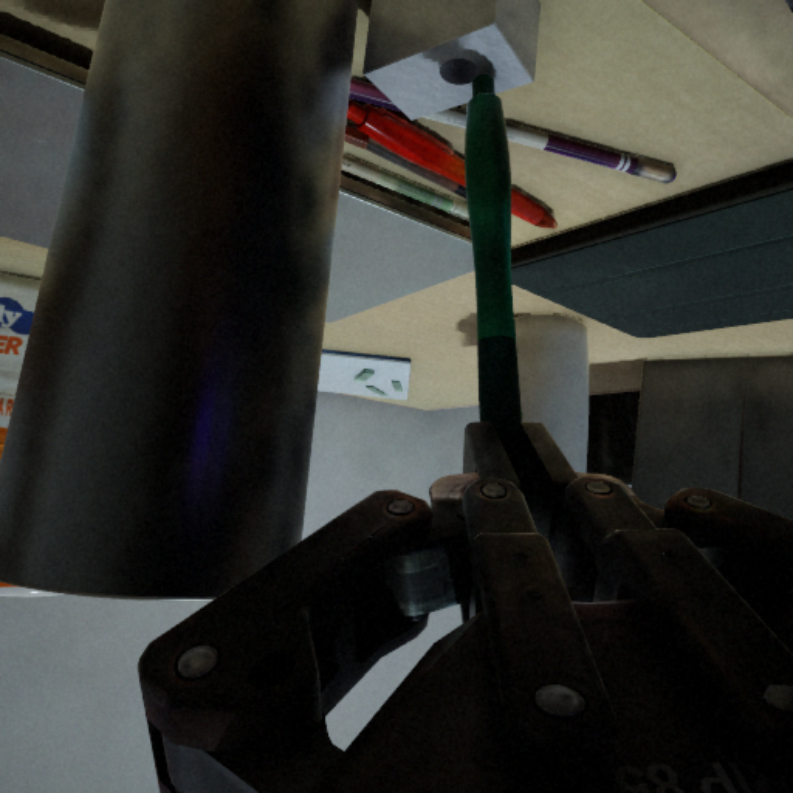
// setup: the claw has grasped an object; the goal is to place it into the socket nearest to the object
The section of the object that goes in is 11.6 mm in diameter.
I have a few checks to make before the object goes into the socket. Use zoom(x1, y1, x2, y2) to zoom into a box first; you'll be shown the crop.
zoom(410, 30, 570, 190)
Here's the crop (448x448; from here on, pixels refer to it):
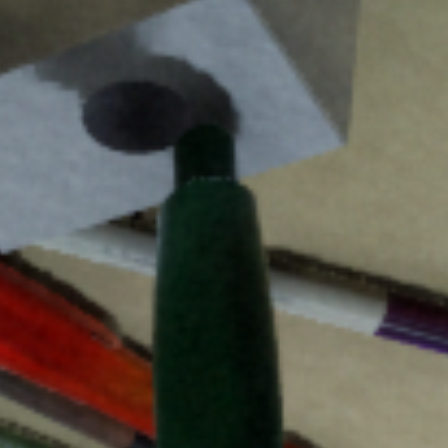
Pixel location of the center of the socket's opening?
(136, 118)
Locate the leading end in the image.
(203, 140)
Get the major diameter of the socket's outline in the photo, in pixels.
110
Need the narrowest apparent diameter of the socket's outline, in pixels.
73
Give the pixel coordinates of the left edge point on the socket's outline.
(80, 115)
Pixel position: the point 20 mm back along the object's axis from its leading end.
(211, 291)
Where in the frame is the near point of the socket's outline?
(138, 80)
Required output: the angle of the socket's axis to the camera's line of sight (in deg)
53
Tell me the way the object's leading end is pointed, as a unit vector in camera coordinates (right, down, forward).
[-0.01, -0.97, 0.24]
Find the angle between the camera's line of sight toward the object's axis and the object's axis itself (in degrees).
50
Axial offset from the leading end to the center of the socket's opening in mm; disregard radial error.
1 mm
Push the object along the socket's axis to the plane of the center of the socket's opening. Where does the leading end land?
(204, 130)
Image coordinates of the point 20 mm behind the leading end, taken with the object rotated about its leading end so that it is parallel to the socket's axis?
(188, 300)
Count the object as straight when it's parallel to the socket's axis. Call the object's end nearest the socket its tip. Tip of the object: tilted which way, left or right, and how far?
7° to the left
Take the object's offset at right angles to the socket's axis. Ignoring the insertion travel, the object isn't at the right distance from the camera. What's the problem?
It's too far from the camera.
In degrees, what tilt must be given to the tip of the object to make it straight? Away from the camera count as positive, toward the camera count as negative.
-5°
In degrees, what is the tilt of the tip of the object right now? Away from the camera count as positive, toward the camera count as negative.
+5°
